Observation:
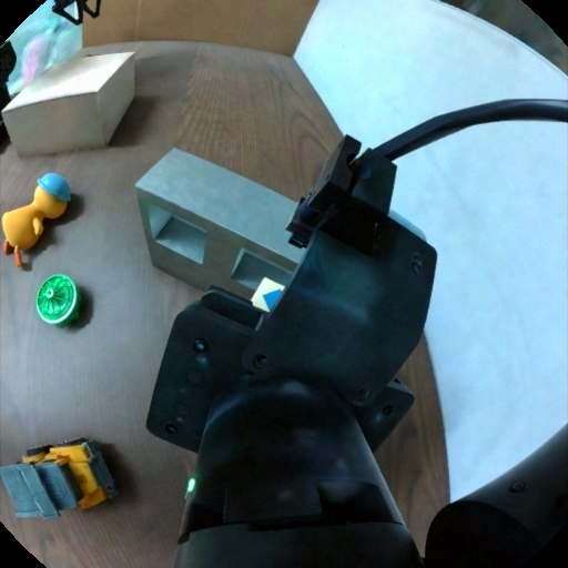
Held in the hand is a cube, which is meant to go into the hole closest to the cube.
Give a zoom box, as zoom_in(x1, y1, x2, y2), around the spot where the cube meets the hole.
zoom_in(170, 140, 430, 400)
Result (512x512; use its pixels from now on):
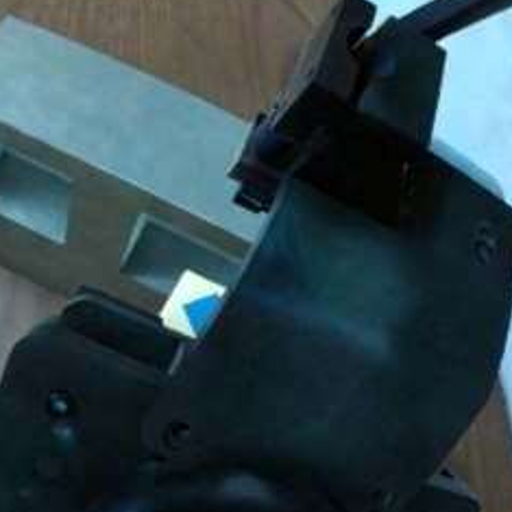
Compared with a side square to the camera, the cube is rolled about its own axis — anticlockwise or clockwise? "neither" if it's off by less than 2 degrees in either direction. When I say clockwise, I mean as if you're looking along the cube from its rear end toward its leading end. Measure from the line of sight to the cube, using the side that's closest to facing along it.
clockwise
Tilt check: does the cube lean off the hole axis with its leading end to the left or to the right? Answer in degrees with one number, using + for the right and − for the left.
-0.4
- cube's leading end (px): [231, 323]
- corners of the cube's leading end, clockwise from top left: [186, 268], [319, 330], [264, 364], [158, 316]
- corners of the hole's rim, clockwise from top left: [140, 210], [272, 275], [224, 322], [118, 272]
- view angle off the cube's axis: 66.4 degrees
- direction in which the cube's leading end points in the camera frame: [0.32, -0.83, 0.46]
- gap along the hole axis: 13.5 mm
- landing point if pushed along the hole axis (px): [242, 293]
